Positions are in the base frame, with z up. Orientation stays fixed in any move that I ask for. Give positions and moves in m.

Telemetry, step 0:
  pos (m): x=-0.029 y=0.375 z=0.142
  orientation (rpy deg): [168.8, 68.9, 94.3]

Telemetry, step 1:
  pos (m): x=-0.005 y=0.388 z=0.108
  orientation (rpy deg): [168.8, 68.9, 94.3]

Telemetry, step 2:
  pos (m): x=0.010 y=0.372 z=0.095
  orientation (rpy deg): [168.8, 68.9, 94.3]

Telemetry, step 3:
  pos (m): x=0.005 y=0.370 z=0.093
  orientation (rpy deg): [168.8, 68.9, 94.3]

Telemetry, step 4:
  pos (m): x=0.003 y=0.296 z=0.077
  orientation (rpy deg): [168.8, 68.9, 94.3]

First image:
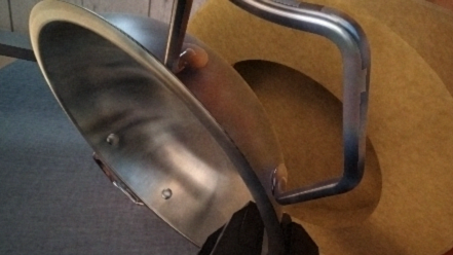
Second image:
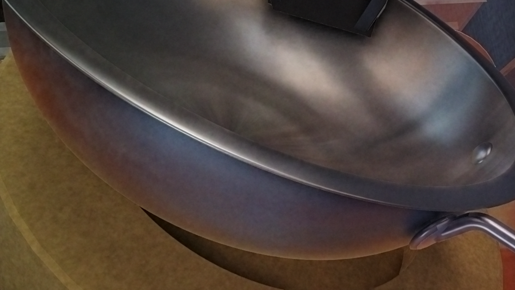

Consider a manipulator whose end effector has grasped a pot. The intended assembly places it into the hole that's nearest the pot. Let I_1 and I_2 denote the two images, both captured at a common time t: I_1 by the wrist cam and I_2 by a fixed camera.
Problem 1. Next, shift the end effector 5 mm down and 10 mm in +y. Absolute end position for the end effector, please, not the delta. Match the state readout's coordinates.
x=0.003 y=0.306 z=0.072
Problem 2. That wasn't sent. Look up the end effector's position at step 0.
x=-0.029 y=0.375 z=0.142
